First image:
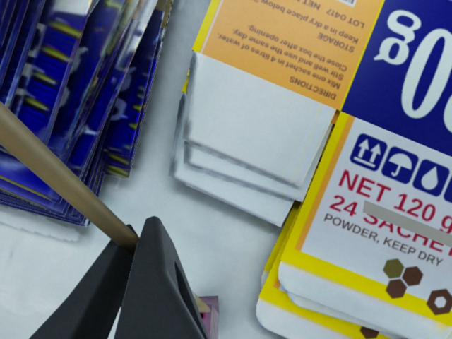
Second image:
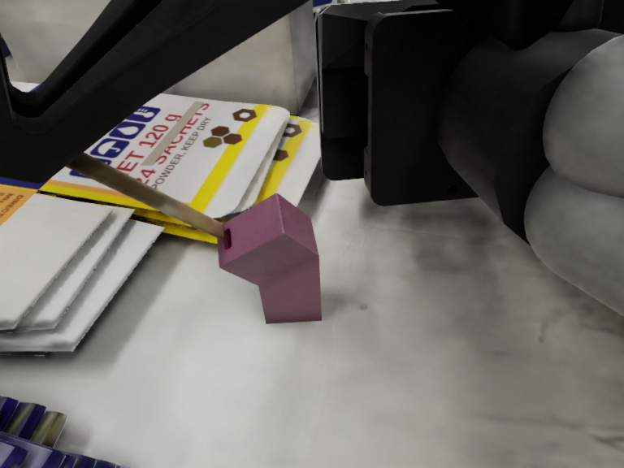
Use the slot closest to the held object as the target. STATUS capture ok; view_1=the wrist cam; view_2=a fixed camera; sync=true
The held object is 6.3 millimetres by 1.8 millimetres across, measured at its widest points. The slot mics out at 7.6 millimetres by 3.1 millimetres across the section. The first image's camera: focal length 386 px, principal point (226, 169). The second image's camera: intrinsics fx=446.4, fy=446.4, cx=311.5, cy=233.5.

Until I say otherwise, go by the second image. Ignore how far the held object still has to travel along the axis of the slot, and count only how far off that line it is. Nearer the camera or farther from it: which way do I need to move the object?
Nearer the camera.

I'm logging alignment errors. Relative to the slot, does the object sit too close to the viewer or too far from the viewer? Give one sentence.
It sits too far from the viewer.

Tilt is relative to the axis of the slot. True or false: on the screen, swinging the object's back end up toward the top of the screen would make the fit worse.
False

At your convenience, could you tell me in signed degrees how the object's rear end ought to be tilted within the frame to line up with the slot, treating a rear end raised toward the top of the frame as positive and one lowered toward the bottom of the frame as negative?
+2°

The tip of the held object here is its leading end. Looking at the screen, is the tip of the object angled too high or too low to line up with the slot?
Too high

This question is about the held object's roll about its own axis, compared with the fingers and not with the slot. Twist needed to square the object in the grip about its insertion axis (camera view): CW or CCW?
CCW

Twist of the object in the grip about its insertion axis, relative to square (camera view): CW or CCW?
CW

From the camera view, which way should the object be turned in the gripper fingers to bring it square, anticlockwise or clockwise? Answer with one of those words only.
anticlockwise

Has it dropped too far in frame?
No

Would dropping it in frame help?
Yes

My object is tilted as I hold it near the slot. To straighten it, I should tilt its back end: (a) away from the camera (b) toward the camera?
a

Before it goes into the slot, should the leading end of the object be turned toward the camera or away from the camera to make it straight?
toward
